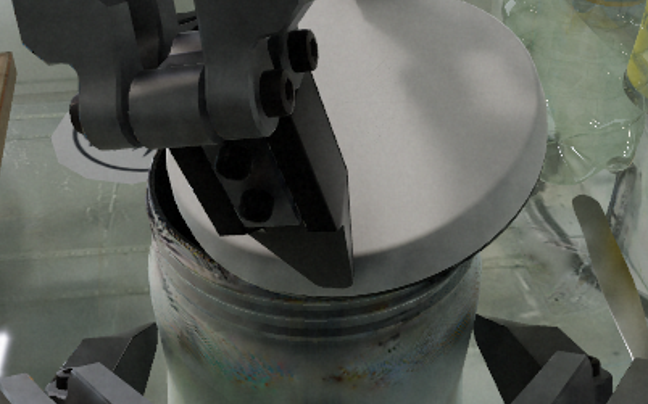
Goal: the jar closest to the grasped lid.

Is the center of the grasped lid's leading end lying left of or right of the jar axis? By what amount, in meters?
0.0098 m right
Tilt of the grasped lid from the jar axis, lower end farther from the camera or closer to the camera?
Farther
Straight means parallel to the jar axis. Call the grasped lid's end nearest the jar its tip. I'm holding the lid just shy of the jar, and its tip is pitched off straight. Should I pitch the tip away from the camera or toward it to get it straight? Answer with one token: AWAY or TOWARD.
TOWARD
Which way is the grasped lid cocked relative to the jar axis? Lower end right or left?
Right
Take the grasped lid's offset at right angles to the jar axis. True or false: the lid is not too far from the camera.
True
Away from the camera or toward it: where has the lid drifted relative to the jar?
Toward it
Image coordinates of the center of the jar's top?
[313, 164]
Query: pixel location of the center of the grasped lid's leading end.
[353, 139]
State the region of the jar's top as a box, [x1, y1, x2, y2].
[146, 81, 482, 282]
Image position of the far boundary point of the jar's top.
[317, 81]
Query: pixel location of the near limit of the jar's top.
[307, 283]
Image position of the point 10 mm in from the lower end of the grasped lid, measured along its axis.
[345, 110]
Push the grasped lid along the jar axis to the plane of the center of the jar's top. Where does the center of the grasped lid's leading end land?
[352, 186]
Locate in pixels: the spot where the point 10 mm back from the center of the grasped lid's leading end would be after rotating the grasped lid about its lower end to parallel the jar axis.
[354, 104]
